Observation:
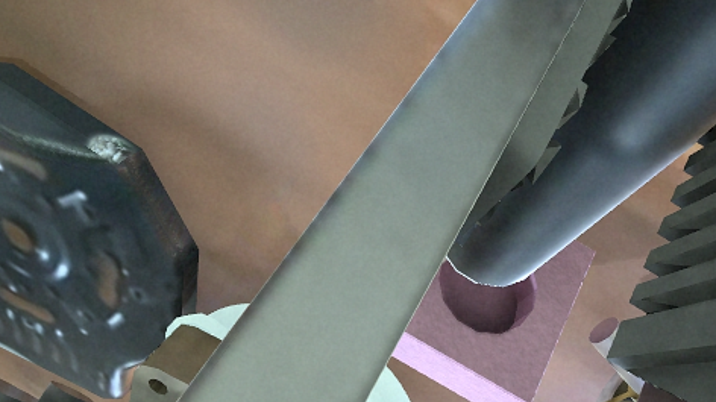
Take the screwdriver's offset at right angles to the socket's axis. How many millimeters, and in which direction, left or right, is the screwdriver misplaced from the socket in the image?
11.7 mm, left
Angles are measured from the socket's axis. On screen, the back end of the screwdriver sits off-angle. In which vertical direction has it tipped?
Up
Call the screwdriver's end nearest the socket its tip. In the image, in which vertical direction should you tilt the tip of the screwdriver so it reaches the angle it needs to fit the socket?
Up
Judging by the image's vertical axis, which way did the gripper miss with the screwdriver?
Down
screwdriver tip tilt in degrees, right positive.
-7.3
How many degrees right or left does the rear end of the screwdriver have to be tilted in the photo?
7.3° left.
